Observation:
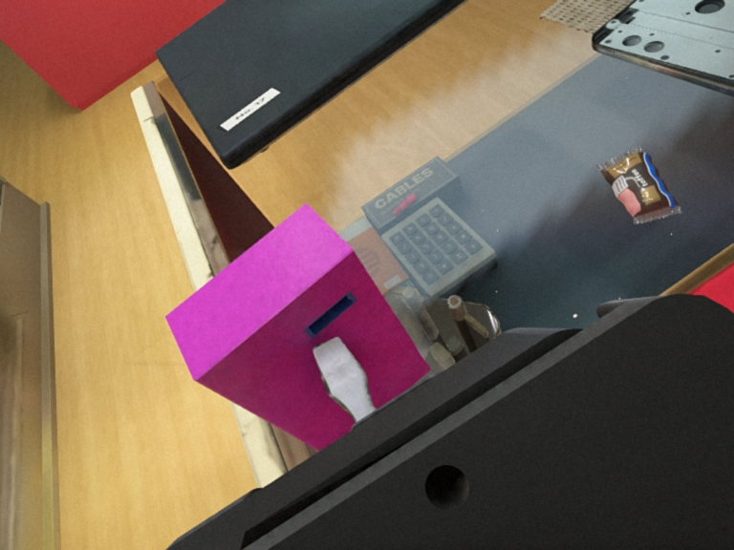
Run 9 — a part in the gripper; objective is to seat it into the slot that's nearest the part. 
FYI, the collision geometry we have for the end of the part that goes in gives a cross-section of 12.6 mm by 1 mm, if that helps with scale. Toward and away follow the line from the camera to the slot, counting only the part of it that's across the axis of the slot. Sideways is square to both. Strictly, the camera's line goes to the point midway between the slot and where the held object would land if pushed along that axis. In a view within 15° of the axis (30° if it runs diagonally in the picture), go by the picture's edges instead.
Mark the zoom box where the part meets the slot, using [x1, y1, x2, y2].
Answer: [210, 270, 410, 470]
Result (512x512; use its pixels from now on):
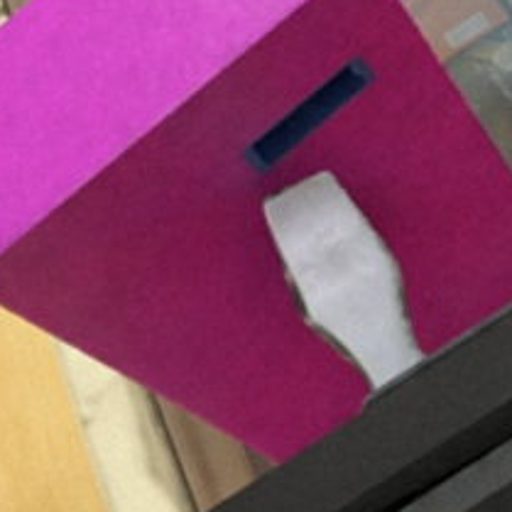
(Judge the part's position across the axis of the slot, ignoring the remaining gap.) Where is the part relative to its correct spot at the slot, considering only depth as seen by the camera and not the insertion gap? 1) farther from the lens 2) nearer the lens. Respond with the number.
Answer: 1
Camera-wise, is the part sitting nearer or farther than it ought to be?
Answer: farther
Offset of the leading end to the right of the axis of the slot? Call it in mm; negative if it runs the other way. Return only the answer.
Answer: -7.3
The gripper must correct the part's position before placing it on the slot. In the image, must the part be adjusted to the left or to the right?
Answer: To the right
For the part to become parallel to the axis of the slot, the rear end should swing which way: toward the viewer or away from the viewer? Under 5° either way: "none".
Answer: Toward
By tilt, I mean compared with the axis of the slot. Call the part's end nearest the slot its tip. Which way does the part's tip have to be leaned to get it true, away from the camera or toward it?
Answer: Away
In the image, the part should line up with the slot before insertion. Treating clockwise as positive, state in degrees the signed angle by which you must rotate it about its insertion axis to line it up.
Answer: -6°
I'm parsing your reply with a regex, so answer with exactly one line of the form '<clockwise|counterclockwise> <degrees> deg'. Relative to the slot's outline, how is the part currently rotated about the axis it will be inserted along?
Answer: clockwise 6 deg
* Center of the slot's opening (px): (309,115)
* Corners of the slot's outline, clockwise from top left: (248,148), (351,62), (367,83), (268,166)
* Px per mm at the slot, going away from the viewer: 4.7
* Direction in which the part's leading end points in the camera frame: [-0.50, -0.77, 0.40]
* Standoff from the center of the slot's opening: 1.8 mm
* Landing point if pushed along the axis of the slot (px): (285,173)
